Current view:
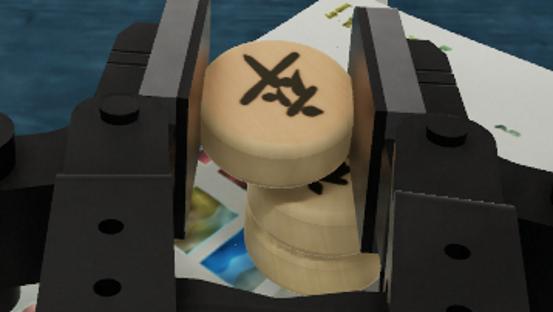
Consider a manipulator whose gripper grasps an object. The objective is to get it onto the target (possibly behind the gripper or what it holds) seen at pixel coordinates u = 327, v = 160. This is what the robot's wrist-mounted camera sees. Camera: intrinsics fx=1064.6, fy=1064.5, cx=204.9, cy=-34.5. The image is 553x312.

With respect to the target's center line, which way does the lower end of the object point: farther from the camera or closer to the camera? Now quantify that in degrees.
6.3° farther
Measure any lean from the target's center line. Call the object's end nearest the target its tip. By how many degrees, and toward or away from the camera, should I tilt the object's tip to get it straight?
6.3 degrees, toward the camera.
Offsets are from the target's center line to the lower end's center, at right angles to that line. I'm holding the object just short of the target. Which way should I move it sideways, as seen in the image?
Right.
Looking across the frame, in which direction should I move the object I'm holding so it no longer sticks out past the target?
To the right.
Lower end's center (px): (274, 132)
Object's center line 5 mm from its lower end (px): (276, 110)
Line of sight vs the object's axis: 43.5°
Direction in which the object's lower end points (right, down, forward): [-0.01, 0.79, 0.61]
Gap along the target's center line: 5 mm
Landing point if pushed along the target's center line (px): (272, 154)
